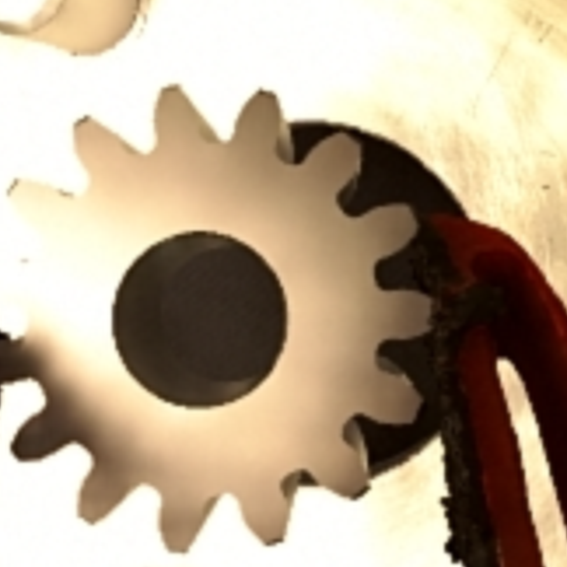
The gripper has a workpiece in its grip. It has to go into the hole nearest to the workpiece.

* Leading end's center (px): [228, 314]
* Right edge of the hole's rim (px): [490, 310]
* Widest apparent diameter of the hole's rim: 364 px
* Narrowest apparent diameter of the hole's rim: 352 px
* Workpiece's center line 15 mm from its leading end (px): [212, 317]
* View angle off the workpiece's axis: 6°
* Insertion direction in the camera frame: [0.39, 0.06, 0.92]
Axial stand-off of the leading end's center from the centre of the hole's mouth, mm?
Unclear when looking along the axis: probably 28 to 44 mm. A look from the side would settle it.
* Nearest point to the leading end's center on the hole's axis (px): [237, 338]
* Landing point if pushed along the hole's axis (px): [296, 288]
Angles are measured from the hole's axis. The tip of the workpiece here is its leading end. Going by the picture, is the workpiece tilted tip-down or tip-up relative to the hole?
tip-down
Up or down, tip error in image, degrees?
Down 6°
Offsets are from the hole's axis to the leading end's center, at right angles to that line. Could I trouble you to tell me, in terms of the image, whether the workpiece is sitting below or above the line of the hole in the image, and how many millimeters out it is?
Above, 2.7 mm
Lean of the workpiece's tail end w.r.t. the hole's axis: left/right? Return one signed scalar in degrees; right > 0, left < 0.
11
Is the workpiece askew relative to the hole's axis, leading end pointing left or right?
Left
